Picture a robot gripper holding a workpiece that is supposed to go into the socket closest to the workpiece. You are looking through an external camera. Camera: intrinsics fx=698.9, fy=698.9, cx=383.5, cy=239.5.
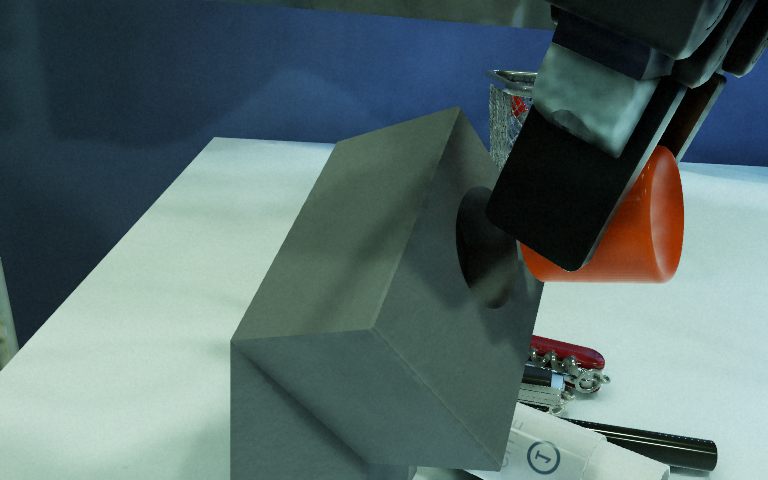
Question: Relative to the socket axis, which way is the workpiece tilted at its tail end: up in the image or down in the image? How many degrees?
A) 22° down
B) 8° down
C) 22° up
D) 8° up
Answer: B
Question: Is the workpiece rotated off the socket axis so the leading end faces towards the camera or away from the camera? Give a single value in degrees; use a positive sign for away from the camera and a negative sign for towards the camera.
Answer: 0
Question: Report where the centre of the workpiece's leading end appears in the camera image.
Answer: (544, 218)
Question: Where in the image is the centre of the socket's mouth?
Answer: (488, 246)
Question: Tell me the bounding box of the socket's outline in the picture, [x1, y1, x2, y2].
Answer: [455, 185, 518, 308]
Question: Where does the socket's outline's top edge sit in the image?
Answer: (478, 185)
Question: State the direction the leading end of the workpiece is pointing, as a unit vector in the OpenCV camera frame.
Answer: [-0.80, 0.01, 0.60]
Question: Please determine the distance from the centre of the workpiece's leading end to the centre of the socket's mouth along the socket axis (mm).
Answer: 15
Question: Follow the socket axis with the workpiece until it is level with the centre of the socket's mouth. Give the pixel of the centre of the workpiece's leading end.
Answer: (483, 228)
